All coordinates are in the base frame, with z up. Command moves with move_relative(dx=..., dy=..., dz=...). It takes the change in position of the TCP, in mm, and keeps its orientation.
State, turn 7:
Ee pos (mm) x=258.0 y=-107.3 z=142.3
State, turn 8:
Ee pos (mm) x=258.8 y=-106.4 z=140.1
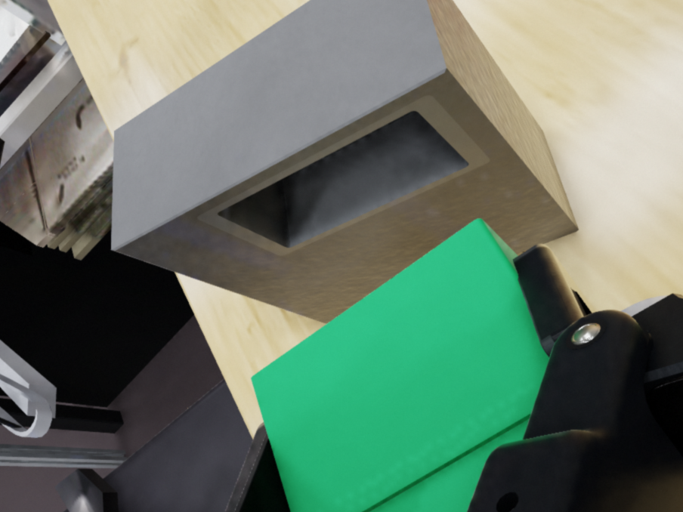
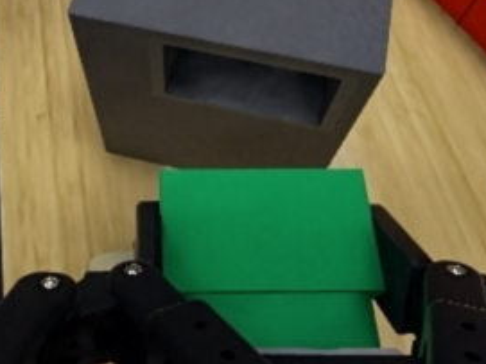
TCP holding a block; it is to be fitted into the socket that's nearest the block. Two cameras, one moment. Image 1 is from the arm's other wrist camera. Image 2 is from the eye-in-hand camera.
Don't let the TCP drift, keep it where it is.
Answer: move_relative(dx=0.0, dy=0.0, dz=0.0)
